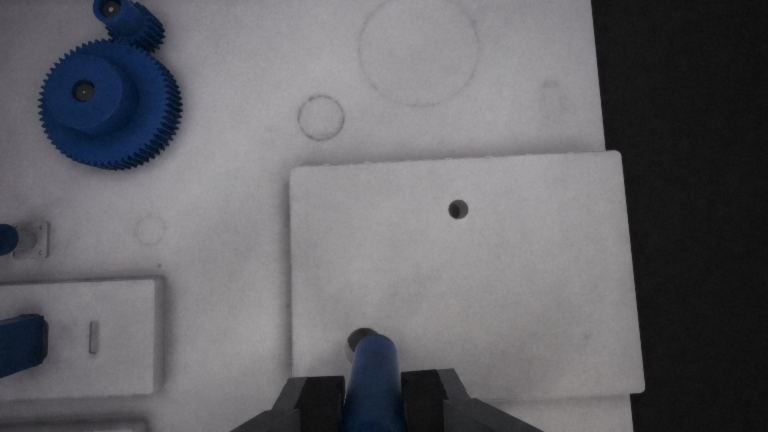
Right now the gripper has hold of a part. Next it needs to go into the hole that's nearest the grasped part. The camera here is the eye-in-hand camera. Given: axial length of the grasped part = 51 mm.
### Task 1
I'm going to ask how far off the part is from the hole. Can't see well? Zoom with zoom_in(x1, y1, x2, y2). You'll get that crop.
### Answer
zoom_in(280, 252, 460, 432)
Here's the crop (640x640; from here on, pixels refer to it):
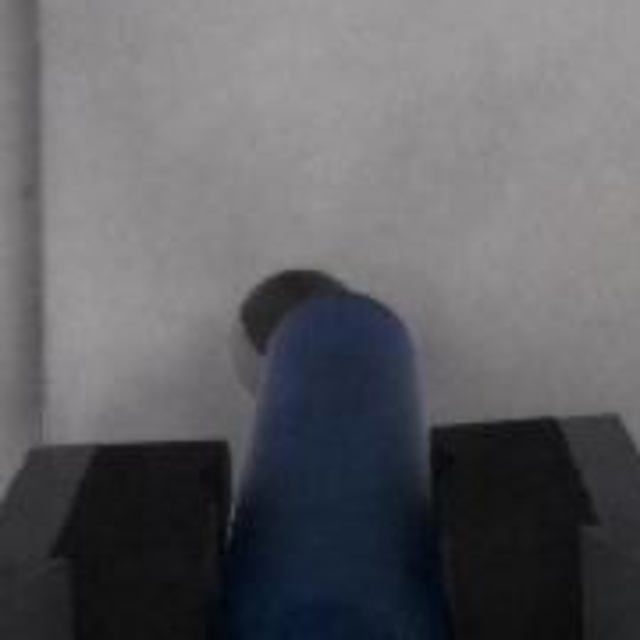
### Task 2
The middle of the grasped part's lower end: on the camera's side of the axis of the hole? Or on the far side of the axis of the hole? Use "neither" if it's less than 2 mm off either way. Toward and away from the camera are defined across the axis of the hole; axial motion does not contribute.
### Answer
camera's side
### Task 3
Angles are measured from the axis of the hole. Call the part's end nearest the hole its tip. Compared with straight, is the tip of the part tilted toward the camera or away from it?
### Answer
The tip is tilted 3.8° toward the camera.
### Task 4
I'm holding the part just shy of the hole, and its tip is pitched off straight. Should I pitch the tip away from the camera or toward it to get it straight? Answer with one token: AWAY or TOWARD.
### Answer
AWAY
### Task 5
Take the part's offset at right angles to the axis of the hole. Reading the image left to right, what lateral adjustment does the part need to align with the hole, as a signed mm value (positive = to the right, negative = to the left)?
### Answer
-5.0 mm
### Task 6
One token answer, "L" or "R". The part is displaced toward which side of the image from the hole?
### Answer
R
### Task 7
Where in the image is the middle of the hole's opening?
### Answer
[299, 341]
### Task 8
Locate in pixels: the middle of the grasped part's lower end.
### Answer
[341, 365]
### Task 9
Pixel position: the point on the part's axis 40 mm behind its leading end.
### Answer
[332, 615]
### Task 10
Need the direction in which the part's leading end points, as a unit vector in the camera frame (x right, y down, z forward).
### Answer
[-0.01, 0.01, 1.00]
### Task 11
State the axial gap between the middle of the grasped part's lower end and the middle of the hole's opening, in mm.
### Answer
18.8 mm
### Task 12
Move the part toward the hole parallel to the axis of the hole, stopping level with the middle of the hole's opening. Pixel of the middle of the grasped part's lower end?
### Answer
[345, 309]
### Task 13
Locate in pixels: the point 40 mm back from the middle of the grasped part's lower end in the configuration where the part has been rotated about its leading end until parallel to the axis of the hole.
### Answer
[325, 574]
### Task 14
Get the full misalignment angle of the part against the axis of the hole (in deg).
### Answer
4.0°
